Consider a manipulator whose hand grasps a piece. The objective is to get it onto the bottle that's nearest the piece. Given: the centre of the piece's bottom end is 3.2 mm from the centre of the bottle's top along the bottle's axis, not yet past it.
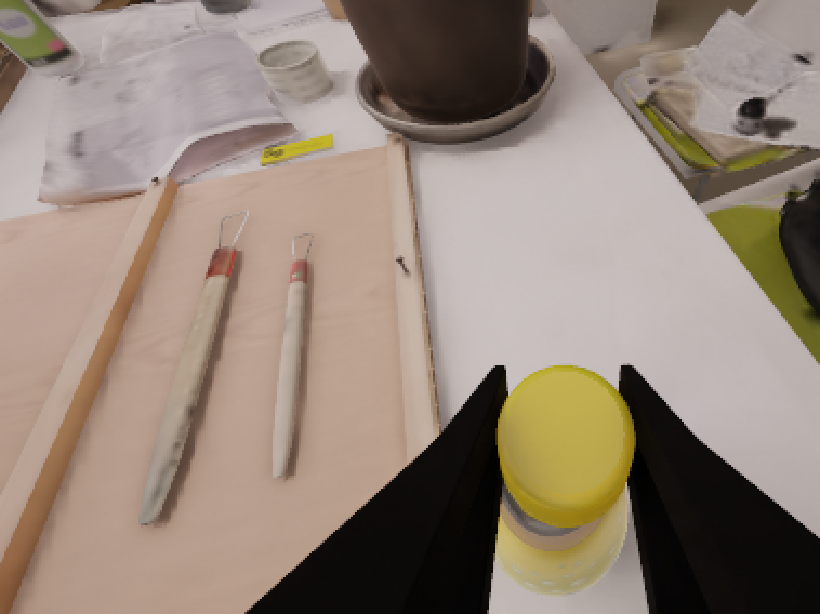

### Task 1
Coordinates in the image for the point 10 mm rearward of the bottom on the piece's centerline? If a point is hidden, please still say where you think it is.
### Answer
(565, 438)

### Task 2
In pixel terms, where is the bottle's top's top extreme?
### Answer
(550, 413)

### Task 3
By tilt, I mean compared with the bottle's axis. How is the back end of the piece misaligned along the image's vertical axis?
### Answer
Tilted up

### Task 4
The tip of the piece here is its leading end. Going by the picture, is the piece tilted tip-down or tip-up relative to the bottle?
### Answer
tip-down

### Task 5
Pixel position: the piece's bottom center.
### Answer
(564, 451)

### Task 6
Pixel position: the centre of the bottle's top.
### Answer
(550, 468)

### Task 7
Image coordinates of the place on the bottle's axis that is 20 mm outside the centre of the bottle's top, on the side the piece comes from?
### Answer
(549, 453)

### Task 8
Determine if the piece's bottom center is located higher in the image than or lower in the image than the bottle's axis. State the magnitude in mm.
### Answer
Higher, 3 mm

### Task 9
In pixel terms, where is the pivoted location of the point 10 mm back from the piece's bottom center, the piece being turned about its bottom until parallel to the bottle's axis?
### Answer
(565, 442)
